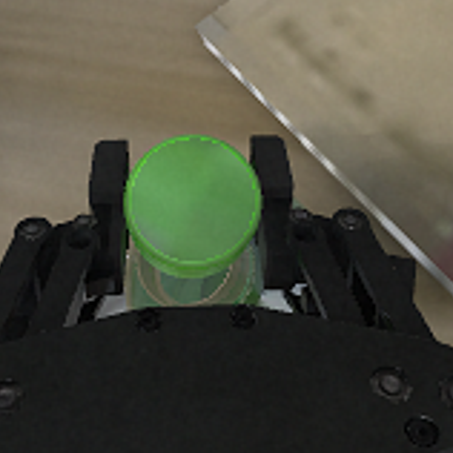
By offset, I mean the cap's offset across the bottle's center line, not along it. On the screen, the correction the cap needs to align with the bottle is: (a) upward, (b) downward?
(b) downward
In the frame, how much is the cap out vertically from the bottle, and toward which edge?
9.3 mm, toward the top edge
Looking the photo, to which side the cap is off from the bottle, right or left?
Right
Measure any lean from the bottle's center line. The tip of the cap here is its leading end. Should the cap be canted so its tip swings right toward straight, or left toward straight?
Right
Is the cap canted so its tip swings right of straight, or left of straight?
Left
